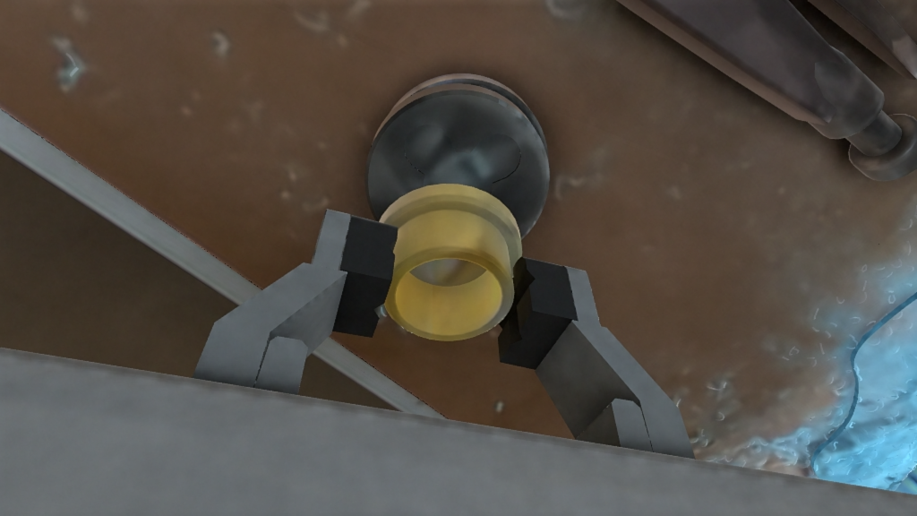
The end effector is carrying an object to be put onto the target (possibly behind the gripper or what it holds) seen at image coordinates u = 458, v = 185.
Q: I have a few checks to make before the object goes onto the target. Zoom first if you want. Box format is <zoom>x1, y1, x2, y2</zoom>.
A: <zoom>230, 10, 590, 370</zoom>
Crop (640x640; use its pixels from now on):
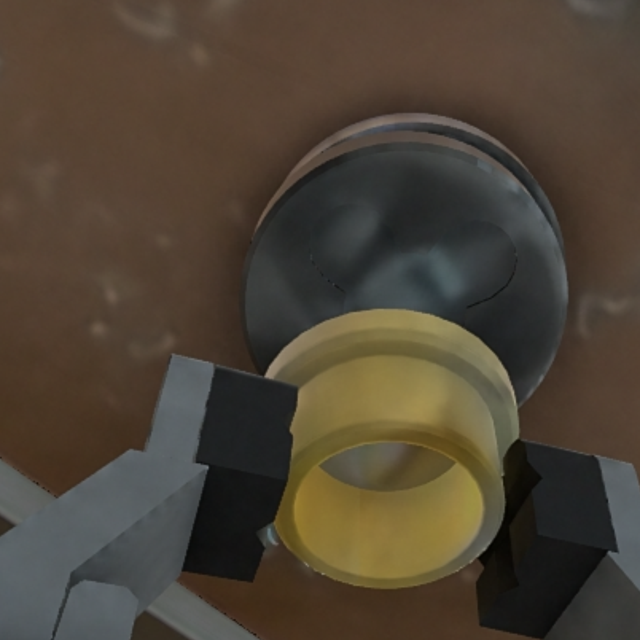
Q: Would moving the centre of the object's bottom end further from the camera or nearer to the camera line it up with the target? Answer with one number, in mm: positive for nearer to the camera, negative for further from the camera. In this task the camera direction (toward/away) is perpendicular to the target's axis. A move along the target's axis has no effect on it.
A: 5
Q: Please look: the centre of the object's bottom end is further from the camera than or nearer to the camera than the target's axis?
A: further
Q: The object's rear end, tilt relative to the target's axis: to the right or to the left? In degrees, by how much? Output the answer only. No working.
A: left, 2°
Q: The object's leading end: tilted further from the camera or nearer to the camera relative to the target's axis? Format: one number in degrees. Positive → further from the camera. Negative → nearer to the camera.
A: -12
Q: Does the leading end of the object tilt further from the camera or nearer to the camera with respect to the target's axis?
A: nearer
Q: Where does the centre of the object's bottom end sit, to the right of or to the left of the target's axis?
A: left
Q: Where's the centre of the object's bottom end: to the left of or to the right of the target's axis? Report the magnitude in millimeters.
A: left, 4 mm
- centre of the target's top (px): [405, 312]
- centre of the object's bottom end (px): [386, 419]
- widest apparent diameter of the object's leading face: 259 px
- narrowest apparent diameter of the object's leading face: 201 px
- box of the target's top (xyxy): [239, 143, 568, 457]
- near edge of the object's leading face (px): [372, 309]
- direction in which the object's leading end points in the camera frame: [-0.03, -0.64, 0.77]
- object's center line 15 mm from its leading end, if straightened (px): [390, 475]
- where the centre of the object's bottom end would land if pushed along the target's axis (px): [381, 347]
